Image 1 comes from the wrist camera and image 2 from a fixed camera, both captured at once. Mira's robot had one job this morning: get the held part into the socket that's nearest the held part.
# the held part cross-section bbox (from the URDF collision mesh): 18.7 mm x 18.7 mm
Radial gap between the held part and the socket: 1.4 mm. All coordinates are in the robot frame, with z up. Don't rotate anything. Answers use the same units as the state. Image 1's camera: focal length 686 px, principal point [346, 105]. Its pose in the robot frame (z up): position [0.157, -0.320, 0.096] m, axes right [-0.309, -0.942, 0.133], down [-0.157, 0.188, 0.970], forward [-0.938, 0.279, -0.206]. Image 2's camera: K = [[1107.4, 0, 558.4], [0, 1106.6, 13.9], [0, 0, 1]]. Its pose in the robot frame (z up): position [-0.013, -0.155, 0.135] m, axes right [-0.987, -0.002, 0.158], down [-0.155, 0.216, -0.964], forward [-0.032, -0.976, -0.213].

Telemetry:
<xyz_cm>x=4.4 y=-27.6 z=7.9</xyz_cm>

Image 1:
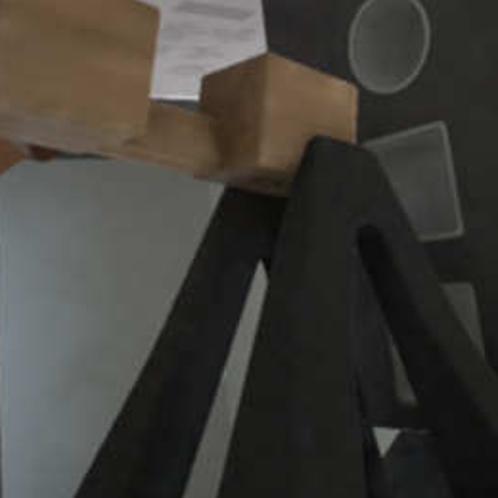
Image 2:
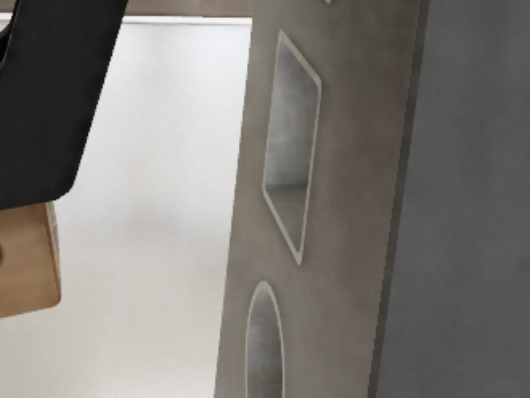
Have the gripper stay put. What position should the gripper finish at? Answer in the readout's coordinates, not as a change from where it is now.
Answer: x=4.4 y=-27.6 z=7.9
